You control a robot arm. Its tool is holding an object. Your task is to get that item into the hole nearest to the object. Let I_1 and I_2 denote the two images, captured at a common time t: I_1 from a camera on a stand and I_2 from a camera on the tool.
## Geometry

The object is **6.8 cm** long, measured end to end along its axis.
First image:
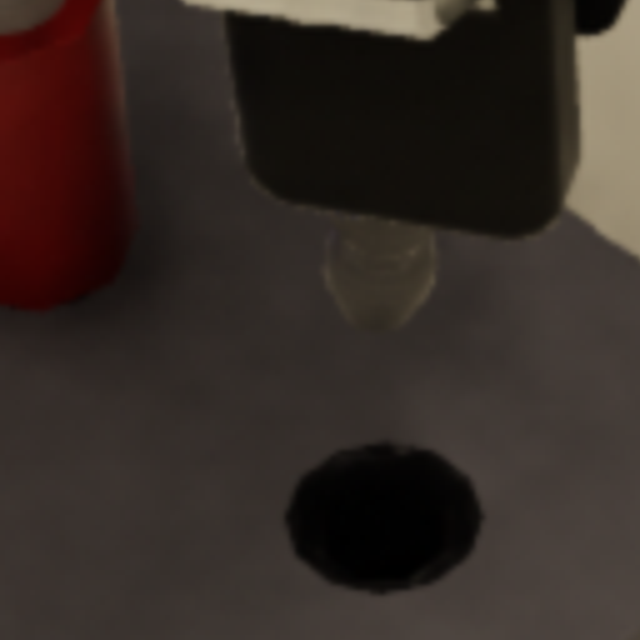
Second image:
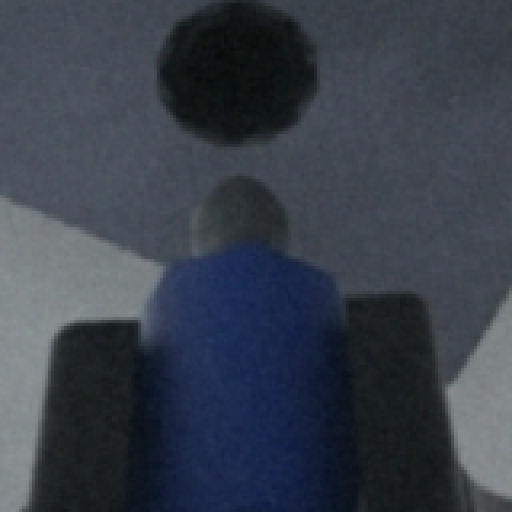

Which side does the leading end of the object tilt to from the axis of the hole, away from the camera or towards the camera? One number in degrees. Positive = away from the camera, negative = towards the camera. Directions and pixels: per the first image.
2
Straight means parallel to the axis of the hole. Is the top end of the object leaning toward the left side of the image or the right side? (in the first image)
Right side
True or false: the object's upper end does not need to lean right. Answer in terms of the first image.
true
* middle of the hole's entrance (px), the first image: (384, 516)
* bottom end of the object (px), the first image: (376, 309)
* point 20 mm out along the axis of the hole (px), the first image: (376, 342)
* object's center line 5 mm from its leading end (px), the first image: (380, 263)
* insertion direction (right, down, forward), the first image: [0.01, 0.67, 0.74]
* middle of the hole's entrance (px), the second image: (237, 74)
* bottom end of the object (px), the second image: (240, 198)
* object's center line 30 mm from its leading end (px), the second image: (245, 438)
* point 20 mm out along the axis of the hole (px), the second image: (240, 176)
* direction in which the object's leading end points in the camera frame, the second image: [-0.06, -0.42, 0.90]
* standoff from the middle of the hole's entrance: 23.7 mm
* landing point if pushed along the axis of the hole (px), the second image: (237, 75)
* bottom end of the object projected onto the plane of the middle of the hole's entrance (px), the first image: (384, 517)
